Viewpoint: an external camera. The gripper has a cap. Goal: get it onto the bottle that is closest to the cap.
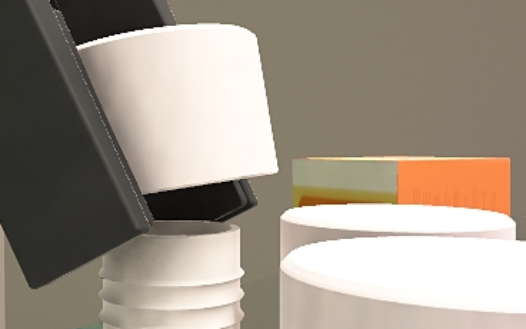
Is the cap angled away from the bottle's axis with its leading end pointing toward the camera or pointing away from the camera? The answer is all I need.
Toward

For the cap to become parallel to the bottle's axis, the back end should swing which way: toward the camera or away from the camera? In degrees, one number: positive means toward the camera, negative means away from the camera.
+4

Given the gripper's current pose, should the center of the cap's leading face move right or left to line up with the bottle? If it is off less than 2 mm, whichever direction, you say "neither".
neither

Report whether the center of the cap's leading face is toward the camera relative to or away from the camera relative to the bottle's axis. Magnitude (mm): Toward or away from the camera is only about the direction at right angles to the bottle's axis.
Can't tell exactly from this view: somewhere between 4.0 mm toward and 7.0 mm away. I'd look again from closer, or from another side.

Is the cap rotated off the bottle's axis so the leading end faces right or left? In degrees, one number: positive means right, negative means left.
+9

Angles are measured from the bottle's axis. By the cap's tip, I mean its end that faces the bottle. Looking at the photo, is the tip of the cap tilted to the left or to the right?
To the right.
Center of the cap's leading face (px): (172, 189)
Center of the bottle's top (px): (171, 227)
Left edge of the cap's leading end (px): (68, 205)
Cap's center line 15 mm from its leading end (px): (160, 111)
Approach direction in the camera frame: [0.01, 1.00, 0.02]
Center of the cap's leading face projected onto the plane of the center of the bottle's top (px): (173, 227)
